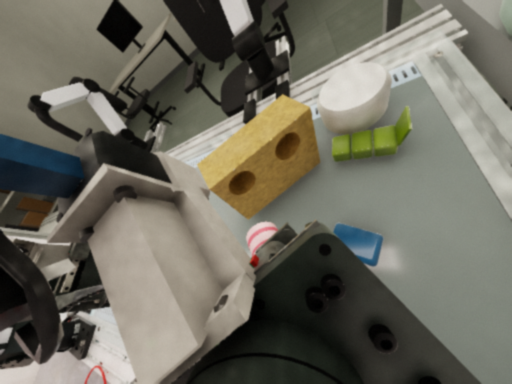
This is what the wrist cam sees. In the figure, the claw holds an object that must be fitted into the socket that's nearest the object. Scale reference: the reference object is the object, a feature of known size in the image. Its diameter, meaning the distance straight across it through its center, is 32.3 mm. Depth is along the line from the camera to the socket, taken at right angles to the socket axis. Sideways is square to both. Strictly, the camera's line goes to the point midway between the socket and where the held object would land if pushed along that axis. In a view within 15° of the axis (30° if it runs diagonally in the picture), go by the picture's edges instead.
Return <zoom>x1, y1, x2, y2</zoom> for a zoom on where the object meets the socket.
<zoom>200, 140, 310, 250</zoom>
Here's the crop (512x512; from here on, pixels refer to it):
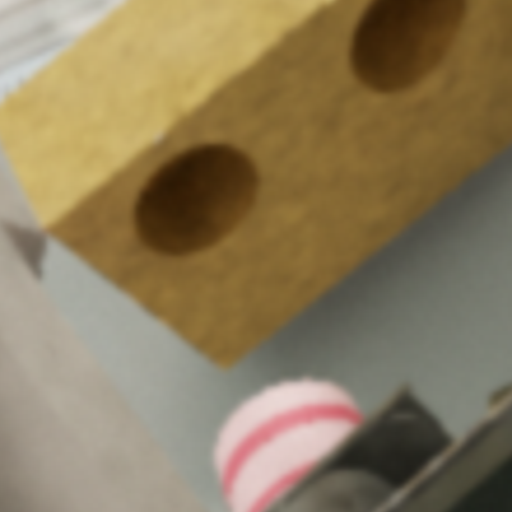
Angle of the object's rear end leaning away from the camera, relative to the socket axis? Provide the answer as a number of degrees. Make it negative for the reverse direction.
-14
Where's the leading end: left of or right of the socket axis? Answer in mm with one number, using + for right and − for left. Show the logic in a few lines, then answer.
Leading end at (284, 432), socket at (198, 202)
Gap along the axis ≈ 75.0 mm
Pushed straight in, it lands at (148, 220)
Its miss has a component of 51.3 px left
Scale that way ≈ 3.65 px/mm
Offset = 51.3 / 3.65 = 14.1 mm
Answer: -14.1
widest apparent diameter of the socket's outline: 138 px
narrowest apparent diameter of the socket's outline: 95 px
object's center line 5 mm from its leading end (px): (292, 449)
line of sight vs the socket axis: 46°
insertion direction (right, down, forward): [-0.48, -0.62, 0.62]
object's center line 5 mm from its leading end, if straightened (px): (296, 451)
